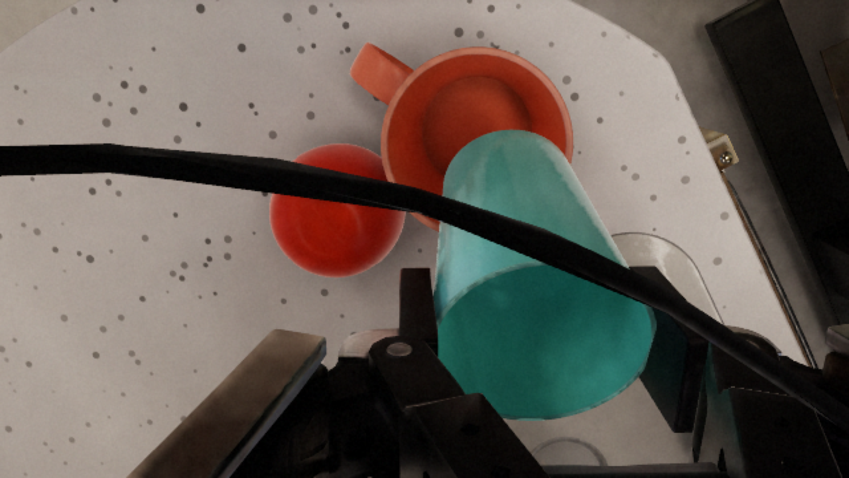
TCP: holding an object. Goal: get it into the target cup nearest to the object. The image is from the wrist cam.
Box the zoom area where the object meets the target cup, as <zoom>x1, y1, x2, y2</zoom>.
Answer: <zoom>280, 0, 710, 430</zoom>
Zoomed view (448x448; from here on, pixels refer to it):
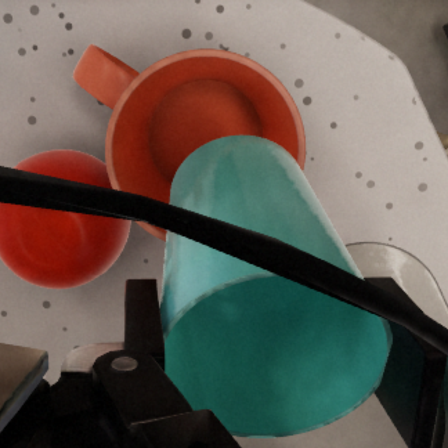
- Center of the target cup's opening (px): (204, 153)
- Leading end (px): (236, 192)
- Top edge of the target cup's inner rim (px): (206, 56)
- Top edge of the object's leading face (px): (242, 132)
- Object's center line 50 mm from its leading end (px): (261, 313)
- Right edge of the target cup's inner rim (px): (299, 154)
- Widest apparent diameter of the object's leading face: 134 px
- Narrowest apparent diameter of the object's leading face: 111 px
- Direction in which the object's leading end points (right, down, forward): [-0.02, -0.60, 0.80]
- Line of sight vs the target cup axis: 7°
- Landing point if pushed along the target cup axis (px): (235, 186)
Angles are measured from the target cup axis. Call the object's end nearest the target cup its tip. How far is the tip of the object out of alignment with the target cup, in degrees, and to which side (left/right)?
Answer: 5 degrees, left
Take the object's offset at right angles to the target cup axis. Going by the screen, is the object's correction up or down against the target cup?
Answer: The correction is up on the screen.
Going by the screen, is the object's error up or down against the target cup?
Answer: The error is down on the screen.
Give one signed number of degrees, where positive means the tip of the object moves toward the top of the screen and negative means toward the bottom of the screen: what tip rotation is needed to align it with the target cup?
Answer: -22
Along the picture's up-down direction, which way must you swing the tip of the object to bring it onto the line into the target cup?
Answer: Downward
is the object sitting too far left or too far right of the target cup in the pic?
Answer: too far right
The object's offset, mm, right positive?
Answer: 9.2 mm
